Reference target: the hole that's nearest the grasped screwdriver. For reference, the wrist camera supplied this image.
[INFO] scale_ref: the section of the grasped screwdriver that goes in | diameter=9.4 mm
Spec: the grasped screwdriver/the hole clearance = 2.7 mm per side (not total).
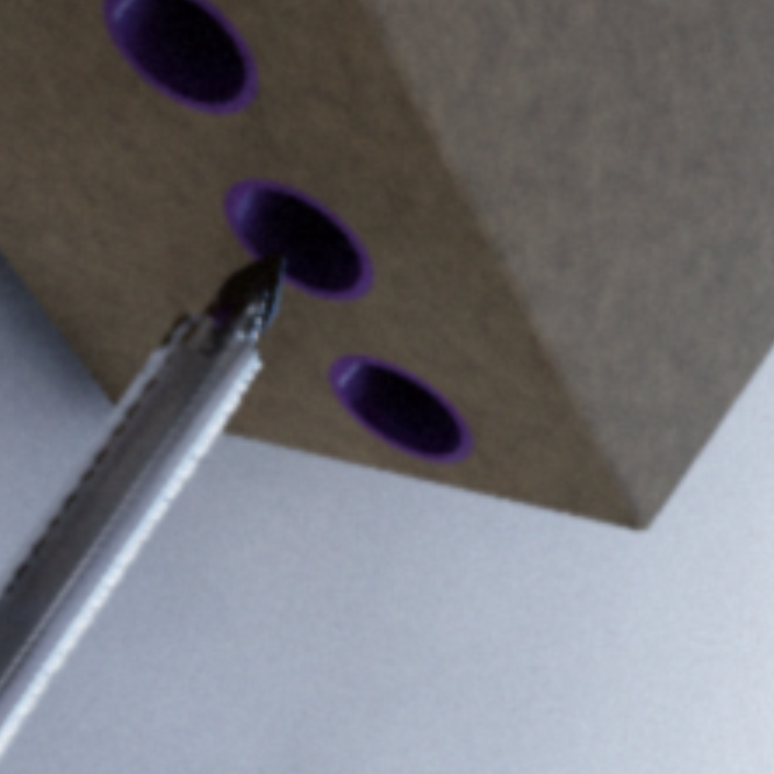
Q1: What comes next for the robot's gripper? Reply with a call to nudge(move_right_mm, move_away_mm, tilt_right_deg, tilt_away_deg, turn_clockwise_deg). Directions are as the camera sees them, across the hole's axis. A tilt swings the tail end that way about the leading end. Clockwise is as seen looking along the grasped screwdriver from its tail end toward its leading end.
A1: nudge(0.5, 5.5, -4, -2, 0)
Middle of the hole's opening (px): (297, 241)
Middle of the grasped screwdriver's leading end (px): (280, 254)
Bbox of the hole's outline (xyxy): [234, 188, 361, 291]
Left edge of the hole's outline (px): (238, 198)
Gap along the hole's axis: 5.3 mm
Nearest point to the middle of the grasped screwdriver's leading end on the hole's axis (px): (267, 277)
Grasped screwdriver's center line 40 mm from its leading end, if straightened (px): (38, 558)
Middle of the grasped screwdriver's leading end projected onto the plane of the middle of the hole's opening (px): (310, 216)
